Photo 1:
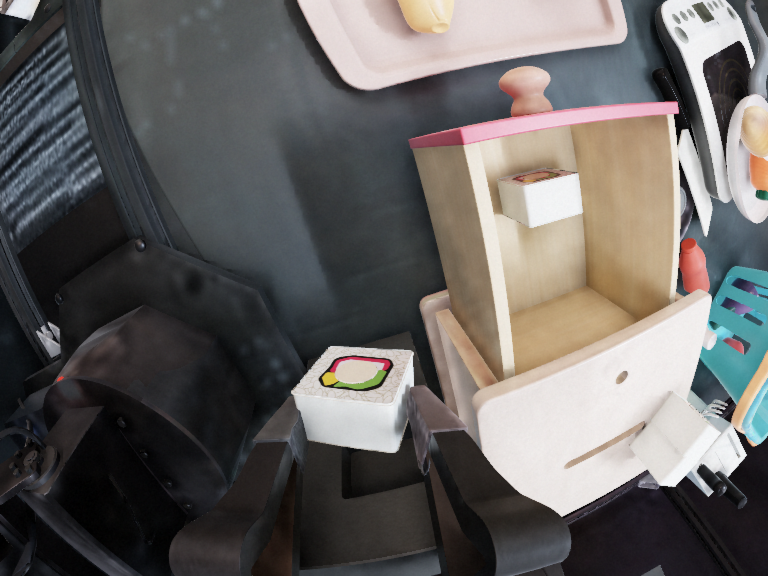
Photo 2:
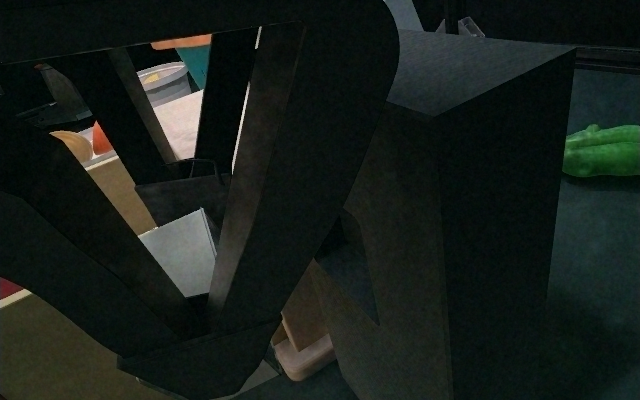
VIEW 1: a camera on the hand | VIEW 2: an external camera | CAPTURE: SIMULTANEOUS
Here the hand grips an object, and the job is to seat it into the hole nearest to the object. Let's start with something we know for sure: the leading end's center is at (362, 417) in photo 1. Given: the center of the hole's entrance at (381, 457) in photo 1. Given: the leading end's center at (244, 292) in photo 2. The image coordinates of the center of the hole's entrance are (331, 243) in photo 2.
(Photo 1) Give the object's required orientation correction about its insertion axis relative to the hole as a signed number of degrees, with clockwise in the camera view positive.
-19°
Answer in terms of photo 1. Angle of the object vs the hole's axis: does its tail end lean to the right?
Yes
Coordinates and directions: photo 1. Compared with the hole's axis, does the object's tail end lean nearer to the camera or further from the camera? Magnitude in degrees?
2° further
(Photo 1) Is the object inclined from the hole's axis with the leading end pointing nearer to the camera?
Yes
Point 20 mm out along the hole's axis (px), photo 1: (367, 429)
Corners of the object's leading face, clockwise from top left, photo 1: (336, 387), (416, 394), (398, 454), (301, 439)
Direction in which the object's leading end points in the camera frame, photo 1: [0.08, 0.95, 0.30]
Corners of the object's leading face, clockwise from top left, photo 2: (200, 201), (246, 267), (285, 377), (240, 333)
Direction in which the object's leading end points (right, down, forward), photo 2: [0.91, -0.41, 0.10]
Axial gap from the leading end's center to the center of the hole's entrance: 27.4 mm
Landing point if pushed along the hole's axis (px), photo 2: (331, 243)
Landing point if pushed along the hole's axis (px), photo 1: (381, 457)
